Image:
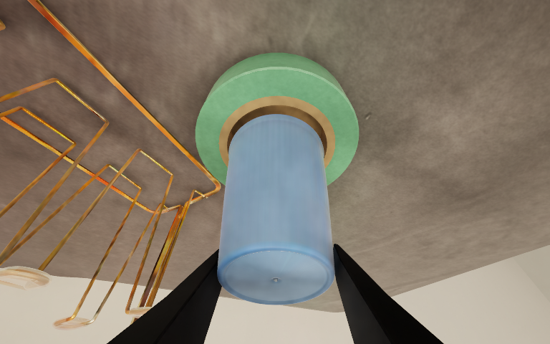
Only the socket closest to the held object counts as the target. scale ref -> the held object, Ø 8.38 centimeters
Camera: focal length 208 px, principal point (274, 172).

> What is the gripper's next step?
Tilt the held object's rear end 8° further from the camera, pivoting on its leading end. Shift the held object 4.0 mm nearer to the camera. Then slide it straight in.
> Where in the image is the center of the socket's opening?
(277, 151)
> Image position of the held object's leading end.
(276, 159)
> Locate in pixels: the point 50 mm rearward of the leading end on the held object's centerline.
(276, 198)
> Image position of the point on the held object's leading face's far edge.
(276, 194)
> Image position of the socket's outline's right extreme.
(326, 150)
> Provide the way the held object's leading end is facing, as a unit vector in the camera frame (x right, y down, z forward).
[0.01, -0.60, 0.80]
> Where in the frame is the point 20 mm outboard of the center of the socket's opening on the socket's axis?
(277, 166)
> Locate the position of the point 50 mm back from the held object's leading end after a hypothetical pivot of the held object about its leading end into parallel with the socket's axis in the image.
(276, 204)
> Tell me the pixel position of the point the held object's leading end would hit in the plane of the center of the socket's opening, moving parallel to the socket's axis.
(276, 154)
